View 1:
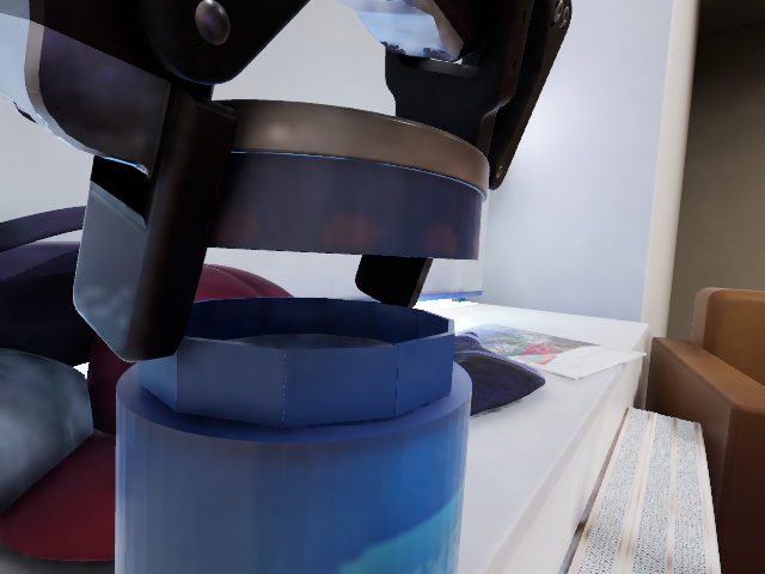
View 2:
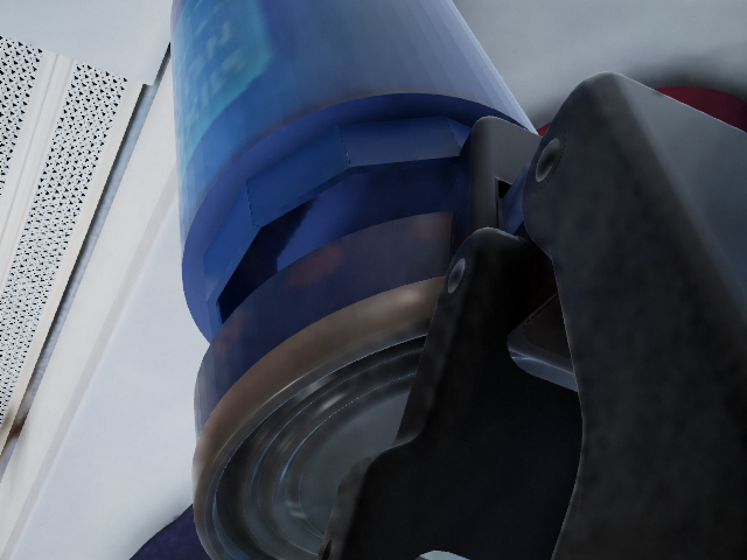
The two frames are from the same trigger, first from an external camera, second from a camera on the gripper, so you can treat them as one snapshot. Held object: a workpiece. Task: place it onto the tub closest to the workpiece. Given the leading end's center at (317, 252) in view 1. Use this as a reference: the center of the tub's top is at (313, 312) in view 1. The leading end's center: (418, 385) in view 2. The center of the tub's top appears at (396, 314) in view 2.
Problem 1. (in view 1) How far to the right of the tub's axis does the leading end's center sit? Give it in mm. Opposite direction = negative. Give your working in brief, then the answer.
Leading end at (317, 252), tub at (313, 312)
Gap along the axis ≈ 13.7 mm
Pushed straight on, it lands at (315, 310)
Its miss has a component of 2.2 px to the right
Scale that way ≈ 4.36 px/mm
Offset = 2.2 / 4.36 = 0.5 mm
=> 0.5
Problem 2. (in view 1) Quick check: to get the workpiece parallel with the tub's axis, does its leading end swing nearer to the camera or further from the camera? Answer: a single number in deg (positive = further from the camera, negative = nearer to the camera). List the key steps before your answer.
If it were straight, the workpiece would be seen about 90° from end-on
It's seen about 90° from end-on
Its back end leans 90 - 90 = 0°
=> 0
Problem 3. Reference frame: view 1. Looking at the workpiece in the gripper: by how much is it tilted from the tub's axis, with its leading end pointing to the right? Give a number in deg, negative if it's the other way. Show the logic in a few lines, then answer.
Leading end at (317, 252)
10 mm back along its center line: (319, 209)
If it were straight, that would be at (319, 209)
The difference has a component of 0.1 px to the left
At about 4.37 px/mm, that's 0.1 / 4.37 = 0.0 mm
Its back end leans asin(0.0 / 10) = 0° that way
=> 0
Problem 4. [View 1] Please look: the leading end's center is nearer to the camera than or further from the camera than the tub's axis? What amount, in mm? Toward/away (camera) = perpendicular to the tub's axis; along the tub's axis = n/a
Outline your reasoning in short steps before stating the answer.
View 1: leading end at (317, 252), tub at (313, 312)
View 2: leading end at (418, 385), tub at (396, 314)
Let g be the gap along the axis, d the offset away from view 1's camera, and s the offset to the right in view 1
s ≈ 0.5 mm
In view 1 it looks 14.0 mm out along the axis: 0.99 g + 0.15 d = 14.0
In view 2 it looks 12.3 mm out along the axis: 0.74 g + 0.67 d + 0.06 s = 12.3
Solving: g = 13.7 mm, d = 3.2 mm
=> Further, 3.2 mm
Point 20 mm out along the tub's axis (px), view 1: (316, 224)
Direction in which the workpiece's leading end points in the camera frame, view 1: [-0.05, 1.00, 0.08]
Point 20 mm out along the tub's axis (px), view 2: (426, 404)
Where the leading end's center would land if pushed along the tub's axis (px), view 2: (399, 326)
